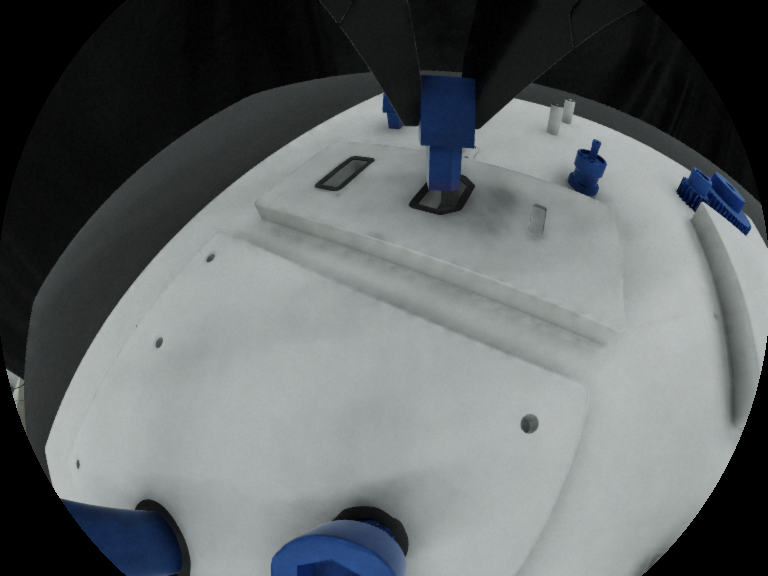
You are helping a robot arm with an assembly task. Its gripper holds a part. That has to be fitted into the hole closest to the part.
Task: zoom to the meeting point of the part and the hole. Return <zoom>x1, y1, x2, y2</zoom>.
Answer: <zoom>300, 0, 550, 250</zoom>
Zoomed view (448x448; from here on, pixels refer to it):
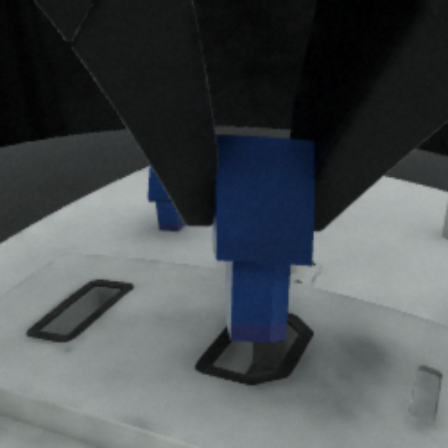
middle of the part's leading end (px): (253, 327)
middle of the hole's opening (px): (261, 342)
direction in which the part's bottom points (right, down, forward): [0.04, 0.81, 0.59]
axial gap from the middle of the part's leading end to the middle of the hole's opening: 5.3 mm
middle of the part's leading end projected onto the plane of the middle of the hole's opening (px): (252, 356)
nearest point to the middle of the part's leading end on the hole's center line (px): (261, 314)
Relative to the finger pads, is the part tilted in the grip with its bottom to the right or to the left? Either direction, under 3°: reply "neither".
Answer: neither
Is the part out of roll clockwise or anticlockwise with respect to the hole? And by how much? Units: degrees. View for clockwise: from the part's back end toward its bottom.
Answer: anticlockwise, 25°
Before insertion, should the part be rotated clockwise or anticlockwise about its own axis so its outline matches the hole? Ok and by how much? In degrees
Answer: clockwise, 25°
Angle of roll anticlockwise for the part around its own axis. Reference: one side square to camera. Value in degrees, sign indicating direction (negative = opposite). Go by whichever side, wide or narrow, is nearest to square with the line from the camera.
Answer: +6
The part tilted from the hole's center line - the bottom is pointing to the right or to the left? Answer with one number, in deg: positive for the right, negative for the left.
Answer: -1
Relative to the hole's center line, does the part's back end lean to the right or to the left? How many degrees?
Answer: right, 1°
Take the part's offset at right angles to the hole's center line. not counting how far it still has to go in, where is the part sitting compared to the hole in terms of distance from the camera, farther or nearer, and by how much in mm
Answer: nearer, 4.1 mm
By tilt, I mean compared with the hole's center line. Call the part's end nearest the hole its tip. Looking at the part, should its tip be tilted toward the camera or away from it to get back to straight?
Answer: away
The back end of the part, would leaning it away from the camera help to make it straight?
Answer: No
